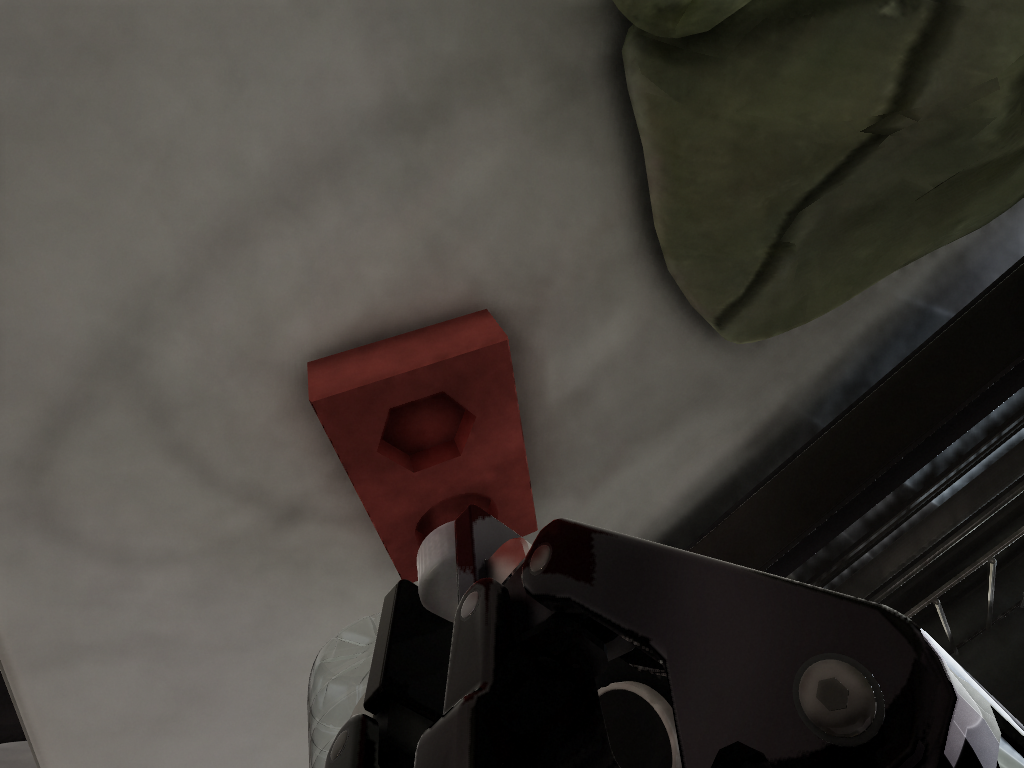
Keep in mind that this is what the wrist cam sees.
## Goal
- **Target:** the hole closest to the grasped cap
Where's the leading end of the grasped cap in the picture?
(462, 556)

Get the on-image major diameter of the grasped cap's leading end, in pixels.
92 px

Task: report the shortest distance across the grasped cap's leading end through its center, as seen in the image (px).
71 px

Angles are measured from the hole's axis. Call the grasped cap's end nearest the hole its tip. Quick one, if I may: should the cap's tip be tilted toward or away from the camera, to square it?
Toward

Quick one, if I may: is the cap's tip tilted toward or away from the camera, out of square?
Away

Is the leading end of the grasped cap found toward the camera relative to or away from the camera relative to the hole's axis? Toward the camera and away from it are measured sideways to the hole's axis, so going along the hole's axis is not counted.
toward

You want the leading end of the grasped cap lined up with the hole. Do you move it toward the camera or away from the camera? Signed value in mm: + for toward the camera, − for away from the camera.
-5.1

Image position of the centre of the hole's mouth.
(457, 524)

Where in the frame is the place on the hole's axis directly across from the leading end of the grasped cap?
(471, 563)

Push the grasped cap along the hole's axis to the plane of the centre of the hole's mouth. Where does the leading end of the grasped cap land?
(449, 517)
